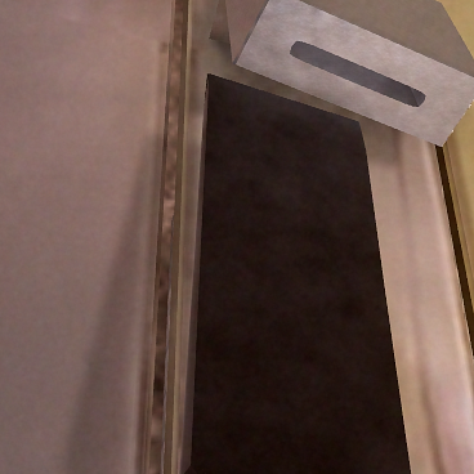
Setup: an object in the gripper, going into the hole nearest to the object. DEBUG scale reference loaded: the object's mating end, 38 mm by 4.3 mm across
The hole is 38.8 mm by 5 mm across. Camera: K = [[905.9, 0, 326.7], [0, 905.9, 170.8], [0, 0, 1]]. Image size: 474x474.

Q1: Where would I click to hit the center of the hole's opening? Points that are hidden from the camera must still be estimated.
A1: (359, 75)

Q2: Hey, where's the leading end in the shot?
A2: (285, 98)

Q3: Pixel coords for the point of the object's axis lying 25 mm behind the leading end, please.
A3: (287, 160)

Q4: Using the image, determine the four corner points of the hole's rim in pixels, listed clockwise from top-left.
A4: (296, 38), (428, 94), (418, 109), (286, 55)

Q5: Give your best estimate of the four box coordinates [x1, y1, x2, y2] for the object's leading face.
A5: [209, 73, 357, 123]

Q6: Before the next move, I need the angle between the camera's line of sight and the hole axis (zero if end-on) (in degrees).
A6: 30.5

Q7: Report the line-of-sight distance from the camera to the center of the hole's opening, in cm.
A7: 23.0 cm

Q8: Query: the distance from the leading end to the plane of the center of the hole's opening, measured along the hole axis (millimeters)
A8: 15.4

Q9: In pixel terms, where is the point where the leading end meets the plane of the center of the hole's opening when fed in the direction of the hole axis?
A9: (278, 67)

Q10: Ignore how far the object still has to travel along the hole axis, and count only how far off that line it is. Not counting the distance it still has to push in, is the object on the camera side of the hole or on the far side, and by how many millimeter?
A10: On the camera side, 8.2 mm.

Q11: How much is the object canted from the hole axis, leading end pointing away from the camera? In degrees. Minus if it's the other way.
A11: -0.1

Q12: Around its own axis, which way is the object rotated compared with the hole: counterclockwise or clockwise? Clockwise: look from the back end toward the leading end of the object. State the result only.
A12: Counterclockwise

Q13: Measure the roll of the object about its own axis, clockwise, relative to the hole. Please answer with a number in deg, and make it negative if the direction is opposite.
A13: -6.0

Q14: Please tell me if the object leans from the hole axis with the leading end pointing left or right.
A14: Right
